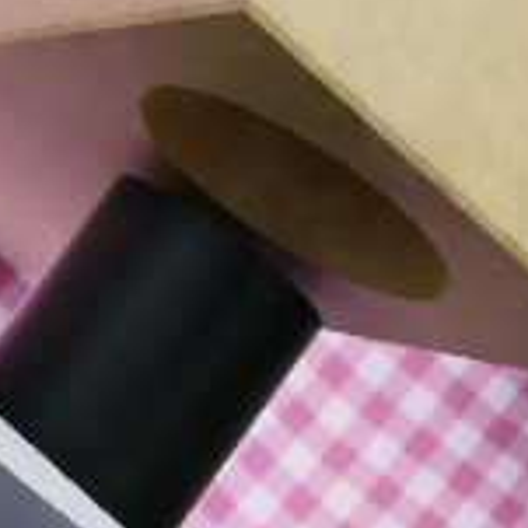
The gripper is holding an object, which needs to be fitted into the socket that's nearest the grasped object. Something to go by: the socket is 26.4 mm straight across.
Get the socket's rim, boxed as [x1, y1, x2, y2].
[138, 85, 450, 300]
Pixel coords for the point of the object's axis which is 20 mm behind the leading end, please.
(75, 446)
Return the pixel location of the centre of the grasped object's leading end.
(218, 251)
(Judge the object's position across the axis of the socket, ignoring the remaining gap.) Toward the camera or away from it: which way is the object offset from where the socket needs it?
Away
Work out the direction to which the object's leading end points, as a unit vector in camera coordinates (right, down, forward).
[0.60, -0.78, 0.18]
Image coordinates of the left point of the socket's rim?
(138, 98)
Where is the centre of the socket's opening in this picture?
(289, 195)
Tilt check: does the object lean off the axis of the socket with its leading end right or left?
right
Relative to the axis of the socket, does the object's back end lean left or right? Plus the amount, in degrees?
left, 3°
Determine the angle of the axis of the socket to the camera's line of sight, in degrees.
73°
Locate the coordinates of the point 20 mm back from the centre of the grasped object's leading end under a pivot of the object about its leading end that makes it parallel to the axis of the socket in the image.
(86, 453)
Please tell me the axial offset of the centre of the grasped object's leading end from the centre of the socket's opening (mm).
2.0 mm
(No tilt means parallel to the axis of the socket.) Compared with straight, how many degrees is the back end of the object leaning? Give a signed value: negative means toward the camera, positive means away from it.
+4°
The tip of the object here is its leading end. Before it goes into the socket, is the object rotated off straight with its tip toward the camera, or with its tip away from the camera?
It's rotated with its tip toward the camera.
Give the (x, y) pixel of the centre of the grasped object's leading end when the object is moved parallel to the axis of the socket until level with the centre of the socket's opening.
(230, 232)
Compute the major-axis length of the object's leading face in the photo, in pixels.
255 px
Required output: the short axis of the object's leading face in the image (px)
42 px
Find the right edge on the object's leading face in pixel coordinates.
(322, 327)
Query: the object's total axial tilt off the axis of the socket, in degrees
5°
